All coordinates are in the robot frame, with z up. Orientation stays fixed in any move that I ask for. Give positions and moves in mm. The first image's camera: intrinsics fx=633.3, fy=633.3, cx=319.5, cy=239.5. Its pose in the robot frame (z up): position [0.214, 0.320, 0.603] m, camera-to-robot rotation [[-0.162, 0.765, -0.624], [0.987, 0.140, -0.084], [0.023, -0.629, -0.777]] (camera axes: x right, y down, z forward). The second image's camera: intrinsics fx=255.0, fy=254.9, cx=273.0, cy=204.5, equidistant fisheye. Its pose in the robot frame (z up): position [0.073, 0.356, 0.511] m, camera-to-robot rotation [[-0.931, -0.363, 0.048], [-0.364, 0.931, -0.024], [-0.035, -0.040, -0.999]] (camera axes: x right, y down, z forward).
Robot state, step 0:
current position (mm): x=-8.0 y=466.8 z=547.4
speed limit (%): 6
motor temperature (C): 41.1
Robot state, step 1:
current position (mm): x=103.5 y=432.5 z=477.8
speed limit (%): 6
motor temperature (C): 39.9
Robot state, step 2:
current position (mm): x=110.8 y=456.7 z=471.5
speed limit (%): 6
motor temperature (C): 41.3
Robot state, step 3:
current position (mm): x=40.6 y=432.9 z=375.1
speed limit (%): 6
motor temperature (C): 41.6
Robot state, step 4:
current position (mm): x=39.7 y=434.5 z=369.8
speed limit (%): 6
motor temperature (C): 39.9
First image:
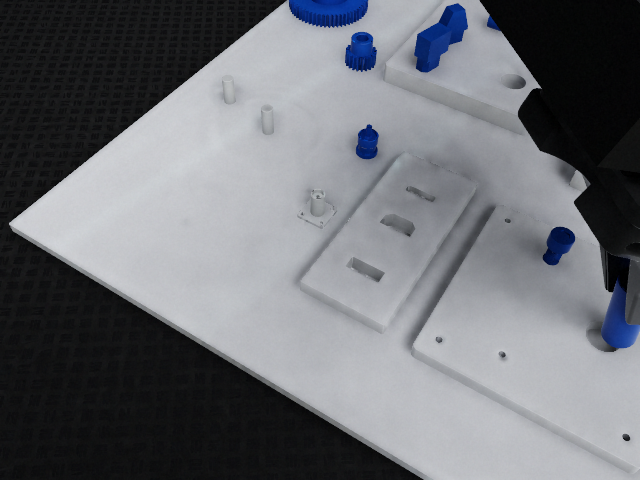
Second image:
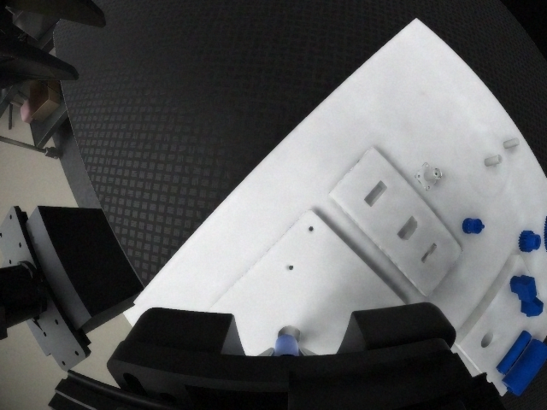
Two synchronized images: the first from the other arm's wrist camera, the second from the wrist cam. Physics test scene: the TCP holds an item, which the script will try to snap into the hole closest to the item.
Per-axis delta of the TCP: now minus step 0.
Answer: x=47.7 y=-32.3 z=-177.6

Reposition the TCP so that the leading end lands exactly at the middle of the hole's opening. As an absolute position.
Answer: x=39.3 y=429.3 z=365.2
